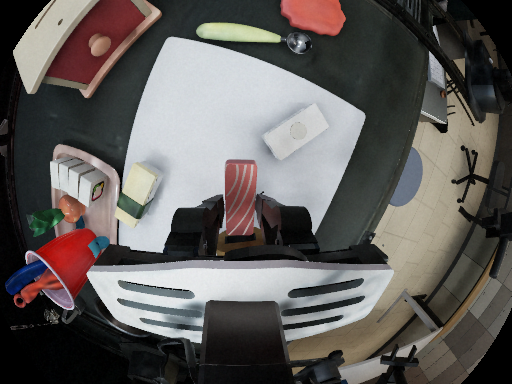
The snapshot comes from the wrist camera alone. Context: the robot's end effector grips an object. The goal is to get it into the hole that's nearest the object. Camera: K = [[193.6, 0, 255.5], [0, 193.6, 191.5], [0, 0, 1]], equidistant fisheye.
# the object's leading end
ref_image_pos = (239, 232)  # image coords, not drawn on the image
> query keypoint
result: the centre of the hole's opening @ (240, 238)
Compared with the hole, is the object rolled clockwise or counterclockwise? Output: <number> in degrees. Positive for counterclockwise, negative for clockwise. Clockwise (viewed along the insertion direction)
-1

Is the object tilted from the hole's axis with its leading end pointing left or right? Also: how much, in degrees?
left, 7 deg

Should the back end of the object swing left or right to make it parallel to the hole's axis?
left

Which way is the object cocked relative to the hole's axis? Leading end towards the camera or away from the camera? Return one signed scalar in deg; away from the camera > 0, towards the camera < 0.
12

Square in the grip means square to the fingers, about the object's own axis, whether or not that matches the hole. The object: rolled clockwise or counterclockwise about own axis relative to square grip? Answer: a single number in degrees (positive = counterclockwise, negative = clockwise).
1
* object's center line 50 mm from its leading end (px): (240, 188)
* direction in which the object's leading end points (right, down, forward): [-0.06, 0.87, 0.49]
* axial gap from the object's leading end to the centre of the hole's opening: 8 mm
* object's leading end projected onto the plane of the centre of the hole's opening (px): (240, 238)
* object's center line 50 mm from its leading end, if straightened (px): (232, 184)
